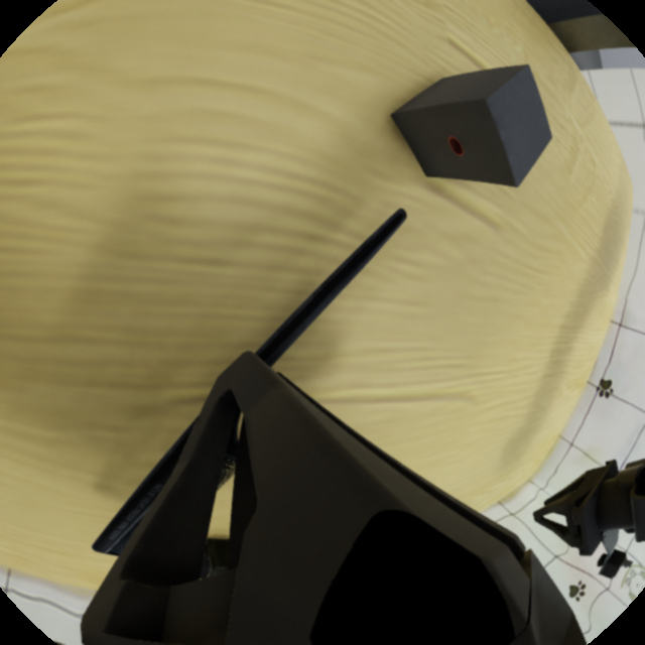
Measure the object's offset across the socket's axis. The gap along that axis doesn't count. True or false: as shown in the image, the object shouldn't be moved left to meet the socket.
False
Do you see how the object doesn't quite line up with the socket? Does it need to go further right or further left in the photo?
It needs to go further left.
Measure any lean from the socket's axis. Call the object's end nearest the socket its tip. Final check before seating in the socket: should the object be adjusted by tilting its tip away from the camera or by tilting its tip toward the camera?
It should be adjusted by tilting its tip 4° toward the camera.
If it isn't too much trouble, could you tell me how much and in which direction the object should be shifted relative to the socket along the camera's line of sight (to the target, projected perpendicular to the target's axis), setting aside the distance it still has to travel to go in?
2.9 mm toward the camera
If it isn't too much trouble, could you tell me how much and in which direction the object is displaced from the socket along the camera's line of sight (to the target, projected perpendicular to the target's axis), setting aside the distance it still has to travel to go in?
2.9 mm away from the camera
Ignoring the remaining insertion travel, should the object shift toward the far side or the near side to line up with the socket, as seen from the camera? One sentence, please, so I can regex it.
It should shift toward the near side.
